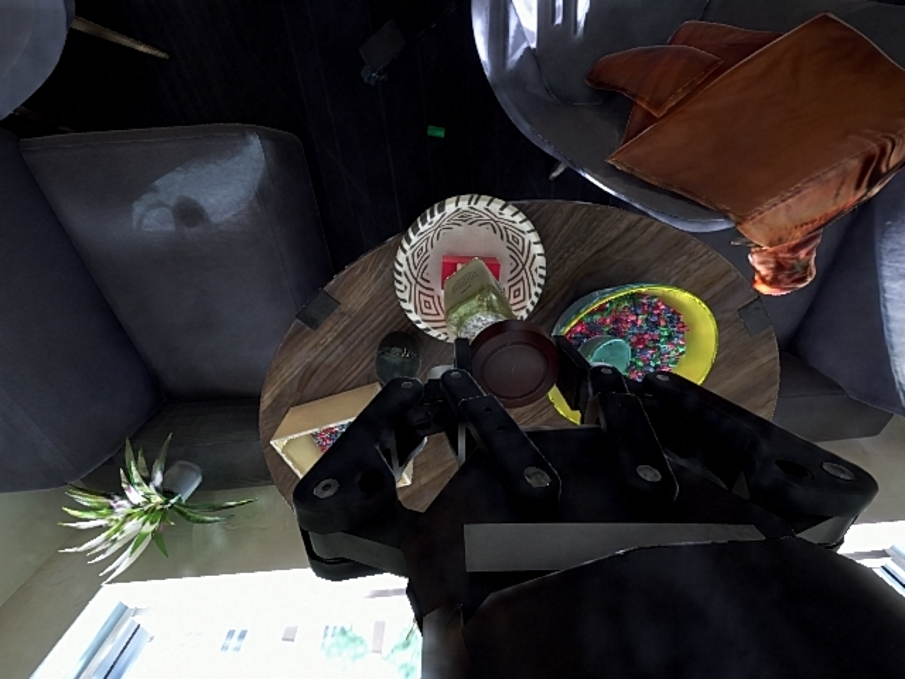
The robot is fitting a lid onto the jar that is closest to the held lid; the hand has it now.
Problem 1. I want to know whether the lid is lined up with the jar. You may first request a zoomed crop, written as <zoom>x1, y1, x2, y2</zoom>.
<zoom>370, 230, 600, 460</zoom>
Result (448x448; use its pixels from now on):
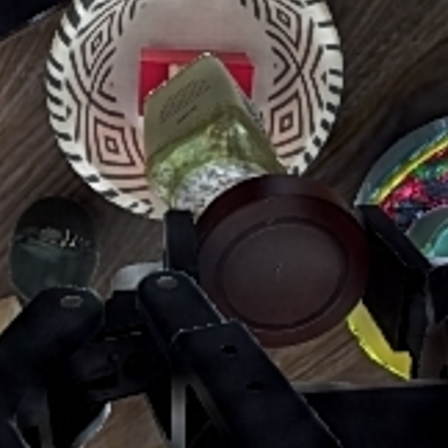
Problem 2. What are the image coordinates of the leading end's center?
(272,251)
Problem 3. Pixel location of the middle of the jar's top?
(226,211)
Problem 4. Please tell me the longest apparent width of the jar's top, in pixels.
115 px
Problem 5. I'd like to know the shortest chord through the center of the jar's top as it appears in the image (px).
99 px
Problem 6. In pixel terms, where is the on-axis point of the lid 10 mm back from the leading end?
(279,272)
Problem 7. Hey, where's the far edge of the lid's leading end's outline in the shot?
(290,316)
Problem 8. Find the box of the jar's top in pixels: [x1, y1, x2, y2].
[169, 158, 283, 259]
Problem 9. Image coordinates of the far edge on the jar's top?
(240,257)
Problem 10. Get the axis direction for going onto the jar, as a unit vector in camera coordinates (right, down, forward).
[-0.03, -0.48, 0.88]
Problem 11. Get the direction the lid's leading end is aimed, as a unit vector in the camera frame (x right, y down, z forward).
[-0.03, -0.47, 0.88]
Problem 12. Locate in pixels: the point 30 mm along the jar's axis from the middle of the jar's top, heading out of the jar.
(239,259)
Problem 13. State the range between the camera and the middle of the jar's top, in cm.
21.3 cm
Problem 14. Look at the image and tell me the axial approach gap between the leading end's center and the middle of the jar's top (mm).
46.1 mm
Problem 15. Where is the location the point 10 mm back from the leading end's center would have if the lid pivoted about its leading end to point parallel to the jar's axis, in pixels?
(279,272)
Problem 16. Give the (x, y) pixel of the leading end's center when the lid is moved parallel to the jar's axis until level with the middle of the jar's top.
(245,176)
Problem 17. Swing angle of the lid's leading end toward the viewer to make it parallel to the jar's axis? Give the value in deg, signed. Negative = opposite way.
0
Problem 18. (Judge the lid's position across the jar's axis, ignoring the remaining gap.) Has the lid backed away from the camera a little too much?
No
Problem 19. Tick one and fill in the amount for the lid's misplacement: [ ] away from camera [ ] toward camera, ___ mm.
Toward camera, 10.4 mm
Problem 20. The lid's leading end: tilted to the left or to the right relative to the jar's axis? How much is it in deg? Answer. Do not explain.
0 deg
